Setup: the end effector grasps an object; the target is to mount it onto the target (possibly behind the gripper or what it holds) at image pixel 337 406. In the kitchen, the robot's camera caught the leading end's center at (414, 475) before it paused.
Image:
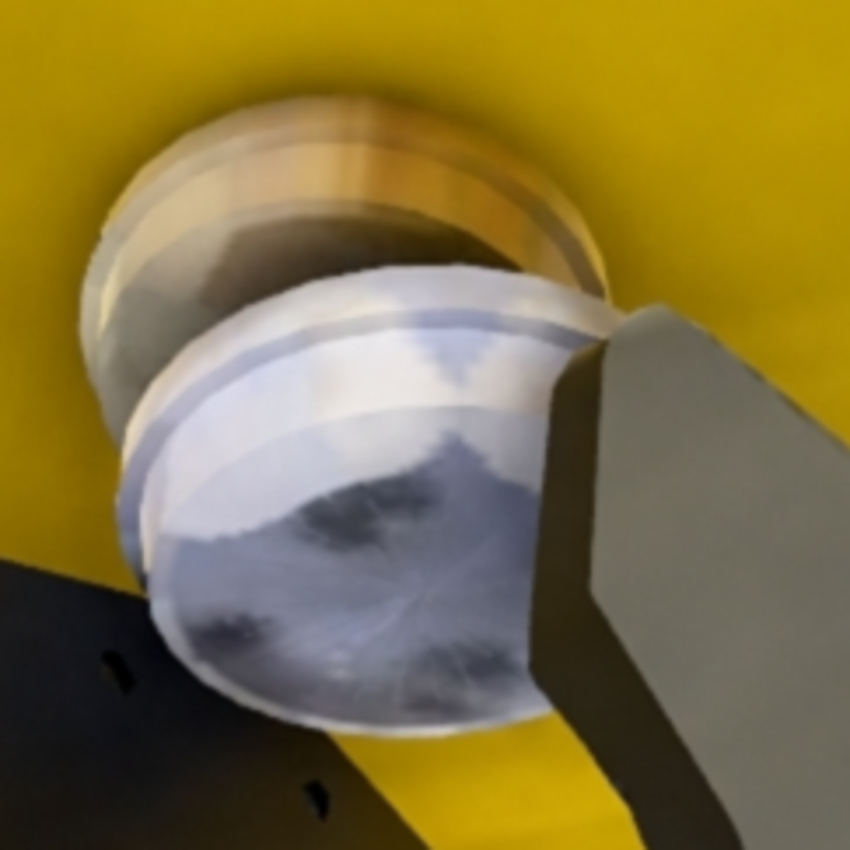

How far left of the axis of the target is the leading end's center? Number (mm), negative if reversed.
-4
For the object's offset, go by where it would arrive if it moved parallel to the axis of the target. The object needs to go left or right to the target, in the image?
Left
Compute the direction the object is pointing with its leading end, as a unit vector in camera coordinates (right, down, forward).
[-0.02, -0.75, 0.67]
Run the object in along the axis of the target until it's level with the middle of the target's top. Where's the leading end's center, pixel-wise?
(419, 406)
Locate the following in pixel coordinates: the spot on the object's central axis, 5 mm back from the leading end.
(421, 564)
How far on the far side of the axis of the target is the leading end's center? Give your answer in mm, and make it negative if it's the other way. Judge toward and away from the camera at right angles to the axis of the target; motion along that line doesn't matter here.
0
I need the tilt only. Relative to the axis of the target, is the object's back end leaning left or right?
right
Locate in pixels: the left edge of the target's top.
(91, 383)
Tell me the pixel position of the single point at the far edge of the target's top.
(326, 572)
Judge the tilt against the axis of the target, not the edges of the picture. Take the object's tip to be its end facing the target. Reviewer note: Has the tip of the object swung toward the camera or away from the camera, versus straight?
The tip has swung 5° toward the camera.
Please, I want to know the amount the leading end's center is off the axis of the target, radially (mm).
4 mm
